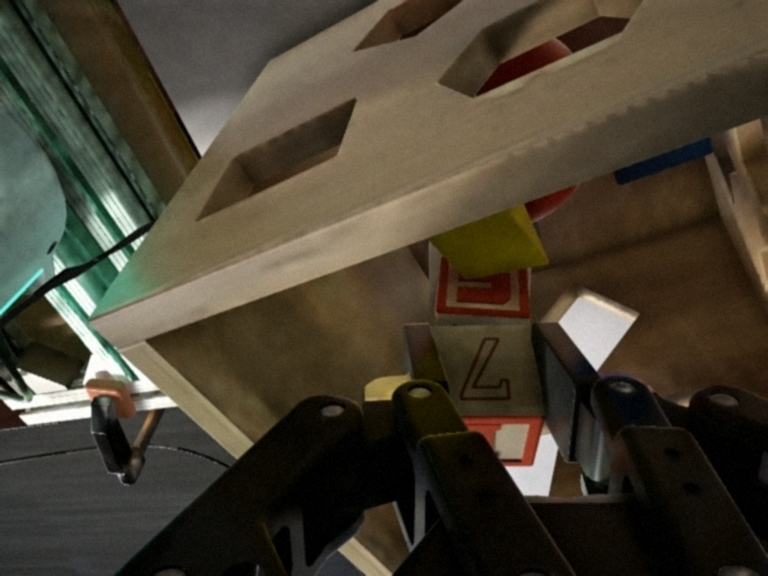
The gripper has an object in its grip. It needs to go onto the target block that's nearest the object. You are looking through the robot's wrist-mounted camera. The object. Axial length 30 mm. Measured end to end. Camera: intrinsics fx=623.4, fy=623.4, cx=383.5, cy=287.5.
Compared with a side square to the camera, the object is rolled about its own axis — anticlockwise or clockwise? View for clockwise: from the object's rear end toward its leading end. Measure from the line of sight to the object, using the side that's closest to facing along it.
Clockwise
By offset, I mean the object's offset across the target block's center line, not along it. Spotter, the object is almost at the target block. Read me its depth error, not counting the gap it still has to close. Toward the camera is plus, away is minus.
+9.9 mm
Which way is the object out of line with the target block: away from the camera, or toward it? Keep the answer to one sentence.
It is out of line toward the camera.
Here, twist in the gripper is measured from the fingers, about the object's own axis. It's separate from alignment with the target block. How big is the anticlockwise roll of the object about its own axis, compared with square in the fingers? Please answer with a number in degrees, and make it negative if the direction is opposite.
5
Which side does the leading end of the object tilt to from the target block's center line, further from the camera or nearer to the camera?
Nearer
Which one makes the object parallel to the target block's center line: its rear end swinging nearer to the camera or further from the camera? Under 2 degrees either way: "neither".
Nearer
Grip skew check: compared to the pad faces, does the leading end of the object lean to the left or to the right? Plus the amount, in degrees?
4 degrees right
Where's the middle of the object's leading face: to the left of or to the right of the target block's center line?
Left
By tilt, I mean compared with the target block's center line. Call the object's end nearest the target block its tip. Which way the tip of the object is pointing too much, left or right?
It points too much to the left.
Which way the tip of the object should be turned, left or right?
It should be turned to the right.
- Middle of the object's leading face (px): [477, 353]
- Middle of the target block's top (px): [479, 348]
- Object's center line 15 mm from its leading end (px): [480, 396]
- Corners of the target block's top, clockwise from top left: [434, 312], [531, 317], [521, 382], [433, 375]
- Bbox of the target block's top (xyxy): [433, 312, 531, 382]
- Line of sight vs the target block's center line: 46 degrees
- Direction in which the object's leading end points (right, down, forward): [0.04, -0.76, 0.65]
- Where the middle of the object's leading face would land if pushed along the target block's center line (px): [478, 326]
